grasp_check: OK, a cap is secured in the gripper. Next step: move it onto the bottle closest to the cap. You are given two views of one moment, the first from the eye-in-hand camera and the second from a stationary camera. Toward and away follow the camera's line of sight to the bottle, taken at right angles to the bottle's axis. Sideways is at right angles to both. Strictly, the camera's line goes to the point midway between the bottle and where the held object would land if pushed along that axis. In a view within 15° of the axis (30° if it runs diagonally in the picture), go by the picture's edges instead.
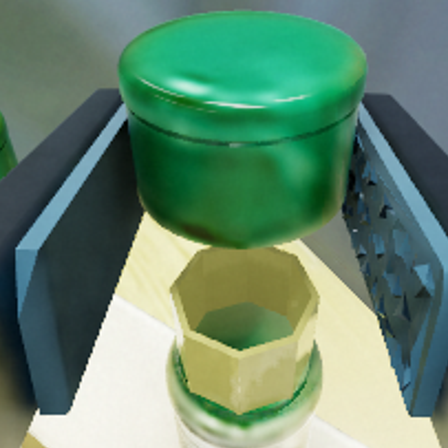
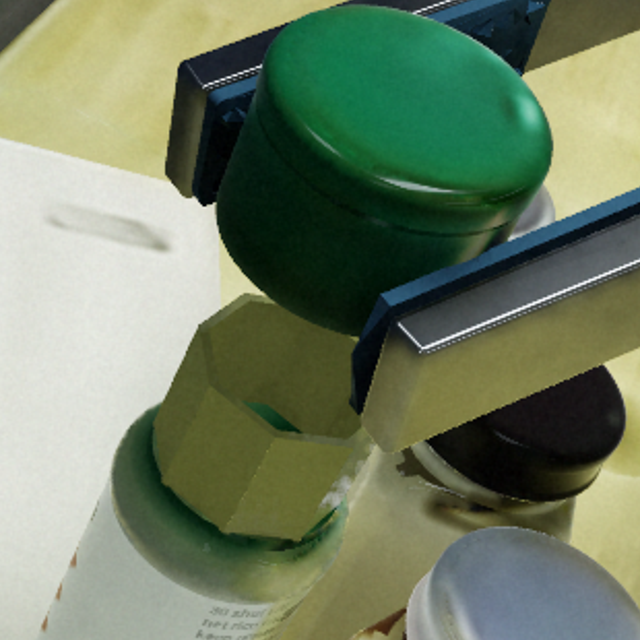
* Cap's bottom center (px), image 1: (241,181)
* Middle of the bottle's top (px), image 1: (243,291)
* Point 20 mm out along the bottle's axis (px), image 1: (243,215)
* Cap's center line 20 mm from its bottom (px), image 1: (241,68)
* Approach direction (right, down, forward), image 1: [0.02, 0.75, 0.66]
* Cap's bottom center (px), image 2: (347,241)
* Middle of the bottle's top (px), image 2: (298,367)
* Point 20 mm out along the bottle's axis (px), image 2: (355,260)
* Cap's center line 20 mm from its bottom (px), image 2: (405,116)
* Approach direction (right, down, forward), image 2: [-0.31, 0.63, 0.71]
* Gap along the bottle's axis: 24 mm
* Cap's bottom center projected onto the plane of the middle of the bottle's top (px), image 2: (277,374)
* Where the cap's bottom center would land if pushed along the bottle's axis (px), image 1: (242,276)

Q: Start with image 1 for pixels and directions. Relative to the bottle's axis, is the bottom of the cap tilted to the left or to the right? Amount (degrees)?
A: Left, 0.4 degrees

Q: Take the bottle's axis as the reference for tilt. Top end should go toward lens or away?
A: toward

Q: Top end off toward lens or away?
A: away

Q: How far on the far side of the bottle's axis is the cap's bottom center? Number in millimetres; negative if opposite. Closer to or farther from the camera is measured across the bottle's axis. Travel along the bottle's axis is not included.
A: 4

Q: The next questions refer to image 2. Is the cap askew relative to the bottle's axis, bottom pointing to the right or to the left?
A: Right
